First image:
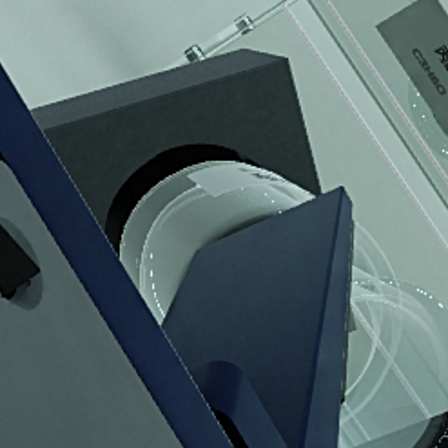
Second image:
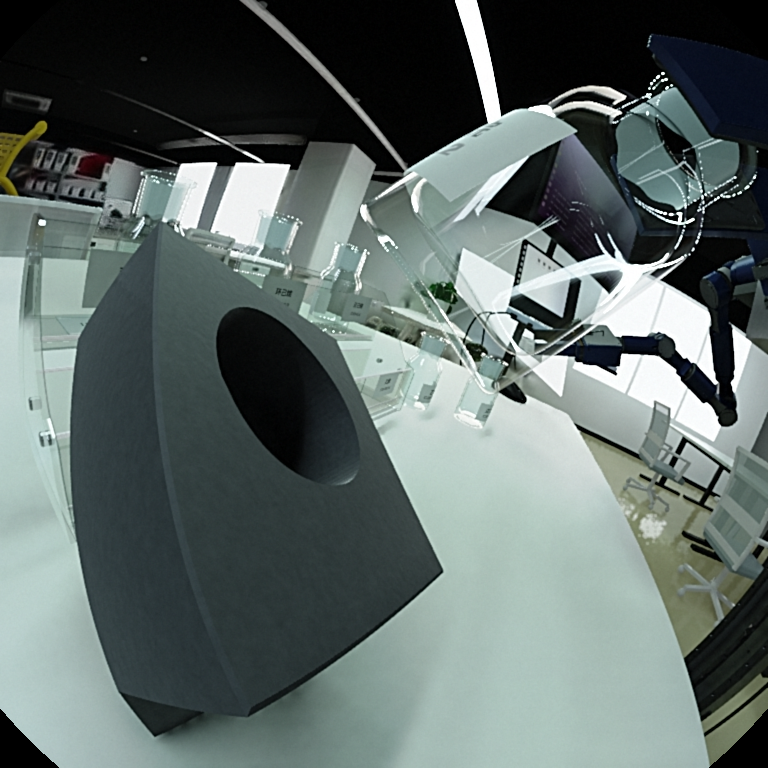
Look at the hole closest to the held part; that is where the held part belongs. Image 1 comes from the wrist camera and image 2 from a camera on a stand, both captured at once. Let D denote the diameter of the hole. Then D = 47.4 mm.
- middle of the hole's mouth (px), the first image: (197, 235)
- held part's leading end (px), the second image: (423, 301)
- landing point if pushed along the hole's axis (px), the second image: (288, 395)
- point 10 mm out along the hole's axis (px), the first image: (206, 244)
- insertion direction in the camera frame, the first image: [-0.32, -0.09, 0.94]
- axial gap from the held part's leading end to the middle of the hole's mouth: 34.2 mm
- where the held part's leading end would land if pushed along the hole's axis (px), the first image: (183, 222)
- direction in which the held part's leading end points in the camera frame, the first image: [-0.32, -0.09, 0.94]
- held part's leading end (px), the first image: (215, 254)
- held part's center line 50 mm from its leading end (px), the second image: (614, 183)
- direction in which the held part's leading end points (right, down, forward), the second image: [-0.82, 0.53, 0.23]
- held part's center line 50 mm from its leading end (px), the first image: (282, 320)
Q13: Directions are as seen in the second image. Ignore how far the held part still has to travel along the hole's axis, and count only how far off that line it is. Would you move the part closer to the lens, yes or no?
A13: No
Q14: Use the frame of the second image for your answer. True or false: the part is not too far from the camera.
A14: True
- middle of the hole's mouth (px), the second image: (297, 390)
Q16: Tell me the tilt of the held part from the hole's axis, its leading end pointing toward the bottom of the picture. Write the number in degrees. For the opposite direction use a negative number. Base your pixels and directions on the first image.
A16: 0.1
